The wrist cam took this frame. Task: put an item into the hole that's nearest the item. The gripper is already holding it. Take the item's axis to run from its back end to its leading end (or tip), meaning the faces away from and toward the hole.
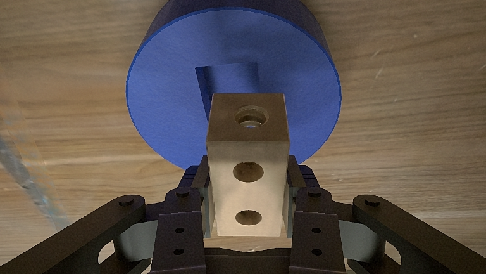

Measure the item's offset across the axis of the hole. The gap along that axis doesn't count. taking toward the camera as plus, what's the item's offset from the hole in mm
+10 mm

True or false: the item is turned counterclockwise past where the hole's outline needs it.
False

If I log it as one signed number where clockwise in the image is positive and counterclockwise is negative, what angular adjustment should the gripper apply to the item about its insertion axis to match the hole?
-5°

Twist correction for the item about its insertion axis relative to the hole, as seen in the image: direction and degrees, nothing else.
counterclockwise 5°

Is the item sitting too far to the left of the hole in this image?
No

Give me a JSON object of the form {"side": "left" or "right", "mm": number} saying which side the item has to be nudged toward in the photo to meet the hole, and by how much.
{"side": "left", "mm": 9}
